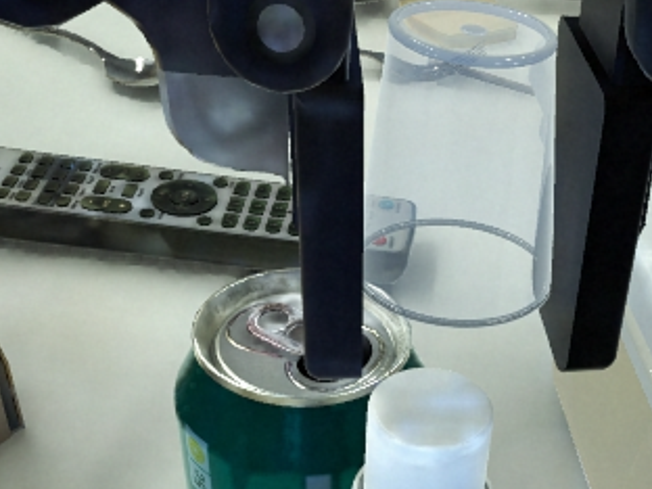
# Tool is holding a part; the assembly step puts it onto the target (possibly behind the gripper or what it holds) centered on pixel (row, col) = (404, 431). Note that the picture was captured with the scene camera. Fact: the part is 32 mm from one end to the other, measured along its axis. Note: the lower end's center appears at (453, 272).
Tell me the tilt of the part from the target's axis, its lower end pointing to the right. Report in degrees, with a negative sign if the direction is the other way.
0

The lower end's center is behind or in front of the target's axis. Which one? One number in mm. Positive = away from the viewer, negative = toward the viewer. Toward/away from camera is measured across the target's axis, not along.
3.3

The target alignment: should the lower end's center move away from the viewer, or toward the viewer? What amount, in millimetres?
toward, 3.3 mm

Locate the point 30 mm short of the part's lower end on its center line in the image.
(473, 40)

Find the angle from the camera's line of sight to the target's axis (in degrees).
49°

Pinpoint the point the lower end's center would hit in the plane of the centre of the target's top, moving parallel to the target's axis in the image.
(442, 390)
